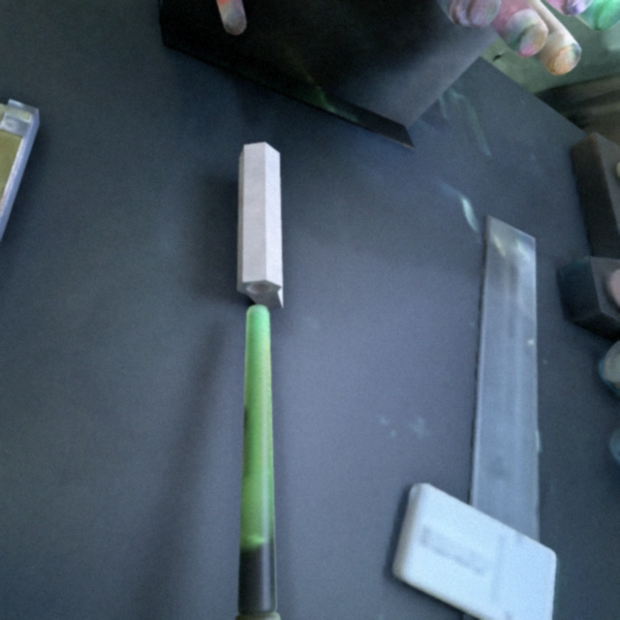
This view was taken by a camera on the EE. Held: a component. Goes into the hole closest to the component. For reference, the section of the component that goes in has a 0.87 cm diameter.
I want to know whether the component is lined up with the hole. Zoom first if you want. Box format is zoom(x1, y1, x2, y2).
zoom(200, 280, 320, 400)
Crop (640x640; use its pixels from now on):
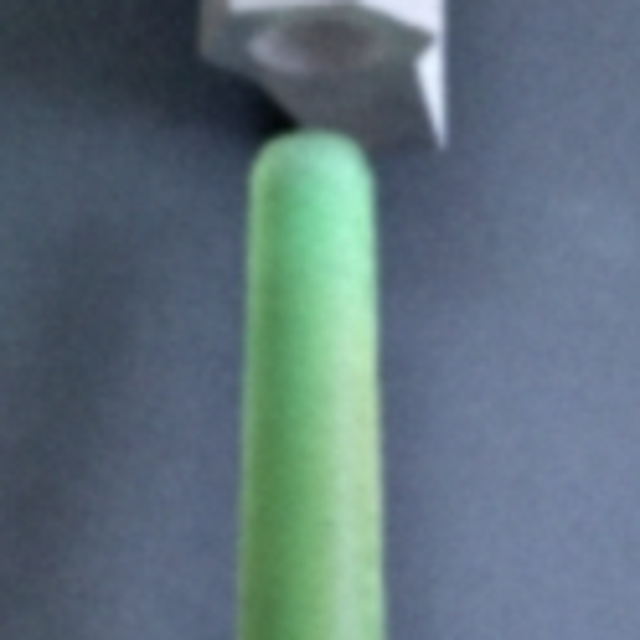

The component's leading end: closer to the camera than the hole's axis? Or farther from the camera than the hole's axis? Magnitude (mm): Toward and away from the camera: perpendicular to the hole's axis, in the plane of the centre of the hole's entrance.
3.2 mm farther

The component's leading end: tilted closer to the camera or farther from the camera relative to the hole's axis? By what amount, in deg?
10.1° farther

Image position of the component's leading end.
x=312, y=149

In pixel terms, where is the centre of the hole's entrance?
x=320, y=48

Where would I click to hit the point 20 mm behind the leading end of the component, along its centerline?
x=311, y=421

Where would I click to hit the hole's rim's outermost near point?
x=320, y=19

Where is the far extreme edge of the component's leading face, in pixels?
x=312, y=178

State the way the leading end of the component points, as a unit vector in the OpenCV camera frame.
[-0.06, -0.86, 0.51]

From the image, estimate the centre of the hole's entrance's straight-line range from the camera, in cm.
15.9 cm

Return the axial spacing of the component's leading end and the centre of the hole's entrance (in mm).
6.1

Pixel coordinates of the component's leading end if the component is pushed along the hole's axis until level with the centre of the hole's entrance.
x=312, y=66
